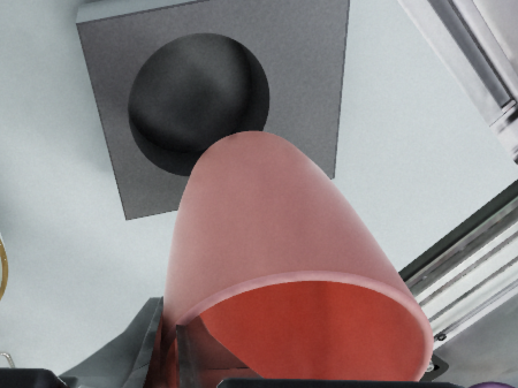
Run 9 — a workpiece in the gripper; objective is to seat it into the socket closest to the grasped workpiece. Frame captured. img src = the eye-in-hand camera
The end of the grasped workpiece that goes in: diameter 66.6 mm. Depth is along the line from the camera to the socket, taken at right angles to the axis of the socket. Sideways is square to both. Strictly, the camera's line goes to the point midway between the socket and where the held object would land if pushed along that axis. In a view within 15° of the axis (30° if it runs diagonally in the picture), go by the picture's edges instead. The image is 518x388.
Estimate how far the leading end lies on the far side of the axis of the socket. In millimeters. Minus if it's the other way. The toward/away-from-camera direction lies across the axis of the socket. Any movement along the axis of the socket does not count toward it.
29

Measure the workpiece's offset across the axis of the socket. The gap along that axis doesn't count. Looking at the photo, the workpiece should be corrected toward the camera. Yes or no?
Yes

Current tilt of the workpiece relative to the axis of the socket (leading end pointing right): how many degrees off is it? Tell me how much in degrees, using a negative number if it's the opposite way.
9

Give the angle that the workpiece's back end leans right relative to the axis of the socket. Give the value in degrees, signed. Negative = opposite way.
-9

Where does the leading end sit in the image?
x=247, y=182

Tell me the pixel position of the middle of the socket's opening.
x=199, y=111

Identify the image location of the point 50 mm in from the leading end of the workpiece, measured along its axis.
x=262, y=250

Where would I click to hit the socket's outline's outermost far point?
x=230, y=166

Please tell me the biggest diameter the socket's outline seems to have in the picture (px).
149 px

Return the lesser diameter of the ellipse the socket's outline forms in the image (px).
136 px

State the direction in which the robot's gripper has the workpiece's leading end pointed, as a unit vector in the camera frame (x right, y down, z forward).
[0.01, -0.64, 0.77]

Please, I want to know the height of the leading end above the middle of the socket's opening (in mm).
34 mm

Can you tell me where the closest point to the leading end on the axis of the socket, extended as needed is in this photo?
x=214, y=138

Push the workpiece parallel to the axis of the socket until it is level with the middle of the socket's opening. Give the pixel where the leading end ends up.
x=229, y=152

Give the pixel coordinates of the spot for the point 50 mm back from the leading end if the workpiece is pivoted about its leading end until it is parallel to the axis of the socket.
x=282, y=244

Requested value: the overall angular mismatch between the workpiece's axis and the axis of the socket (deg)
9°
